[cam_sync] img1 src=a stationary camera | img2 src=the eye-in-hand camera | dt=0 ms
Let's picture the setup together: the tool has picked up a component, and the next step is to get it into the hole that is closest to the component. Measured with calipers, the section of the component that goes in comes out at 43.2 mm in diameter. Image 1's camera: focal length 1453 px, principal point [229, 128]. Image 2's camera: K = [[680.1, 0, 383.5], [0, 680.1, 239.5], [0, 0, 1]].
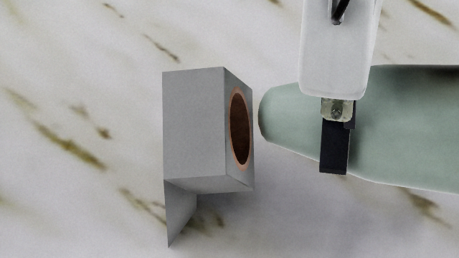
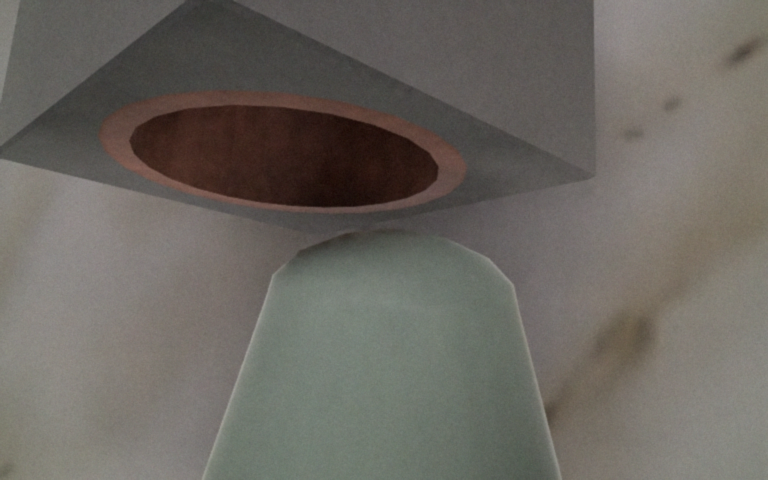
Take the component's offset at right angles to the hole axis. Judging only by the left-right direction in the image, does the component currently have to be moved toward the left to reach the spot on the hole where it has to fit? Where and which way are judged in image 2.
Yes
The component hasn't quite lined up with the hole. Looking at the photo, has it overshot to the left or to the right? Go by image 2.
It has overshot to the right.
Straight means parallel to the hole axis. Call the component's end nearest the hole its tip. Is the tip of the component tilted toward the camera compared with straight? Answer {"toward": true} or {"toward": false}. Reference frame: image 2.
{"toward": true}
